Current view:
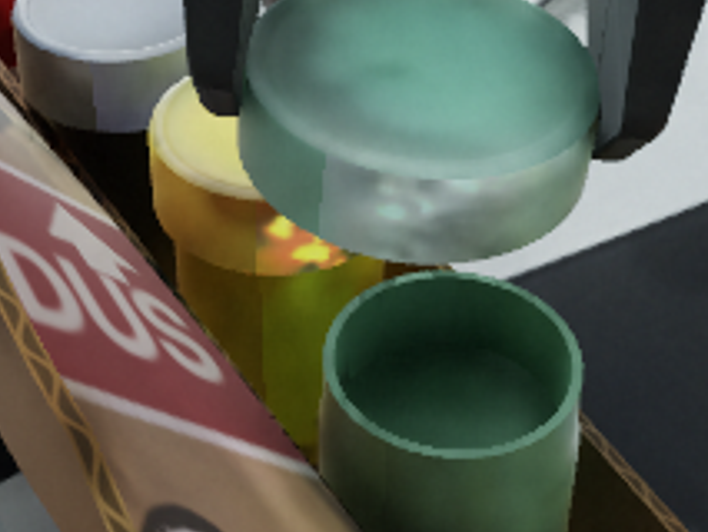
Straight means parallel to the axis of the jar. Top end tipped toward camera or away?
toward

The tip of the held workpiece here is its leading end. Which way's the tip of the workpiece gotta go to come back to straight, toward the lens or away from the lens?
Toward

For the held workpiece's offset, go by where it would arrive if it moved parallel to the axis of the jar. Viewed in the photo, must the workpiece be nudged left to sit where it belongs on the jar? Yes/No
No

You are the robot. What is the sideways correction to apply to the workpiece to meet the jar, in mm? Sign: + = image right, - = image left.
+4.8 mm

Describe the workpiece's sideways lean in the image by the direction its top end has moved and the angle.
Right, 4°

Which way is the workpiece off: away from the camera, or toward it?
toward

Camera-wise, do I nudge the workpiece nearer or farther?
farther

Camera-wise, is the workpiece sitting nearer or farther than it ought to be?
nearer
